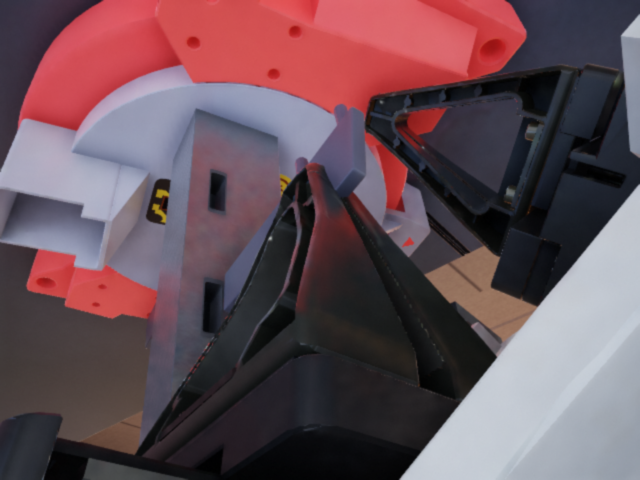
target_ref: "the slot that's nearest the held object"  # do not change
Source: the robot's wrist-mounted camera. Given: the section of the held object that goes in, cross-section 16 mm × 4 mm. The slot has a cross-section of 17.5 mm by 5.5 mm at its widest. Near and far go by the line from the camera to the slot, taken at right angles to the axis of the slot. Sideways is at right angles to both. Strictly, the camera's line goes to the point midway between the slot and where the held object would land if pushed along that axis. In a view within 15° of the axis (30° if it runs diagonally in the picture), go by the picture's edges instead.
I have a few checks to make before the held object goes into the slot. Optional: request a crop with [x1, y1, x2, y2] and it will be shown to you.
[160, 240, 280, 360]
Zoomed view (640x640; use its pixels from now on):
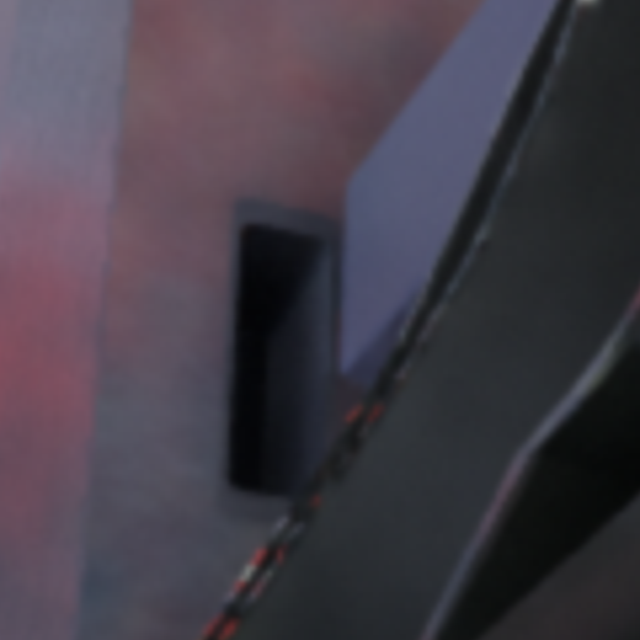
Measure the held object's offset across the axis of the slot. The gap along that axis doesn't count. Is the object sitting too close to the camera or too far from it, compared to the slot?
Too far
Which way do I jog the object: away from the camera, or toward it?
toward
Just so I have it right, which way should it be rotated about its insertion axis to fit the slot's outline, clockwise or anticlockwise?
Anticlockwise
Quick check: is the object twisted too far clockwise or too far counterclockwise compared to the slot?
clockwise
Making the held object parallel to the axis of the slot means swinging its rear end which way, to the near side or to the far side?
near side
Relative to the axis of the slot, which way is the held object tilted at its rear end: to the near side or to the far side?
far side
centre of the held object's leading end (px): (369,292)
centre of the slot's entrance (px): (281,358)
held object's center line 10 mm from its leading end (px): (458,181)
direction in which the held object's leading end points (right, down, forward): [-0.56, 0.65, 0.51]
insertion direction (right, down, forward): [-0.47, 0.59, 0.66]
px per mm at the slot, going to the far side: 14.6
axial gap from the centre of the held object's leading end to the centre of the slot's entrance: 5 mm
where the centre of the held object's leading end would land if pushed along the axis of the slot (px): (339,336)
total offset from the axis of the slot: 4 mm
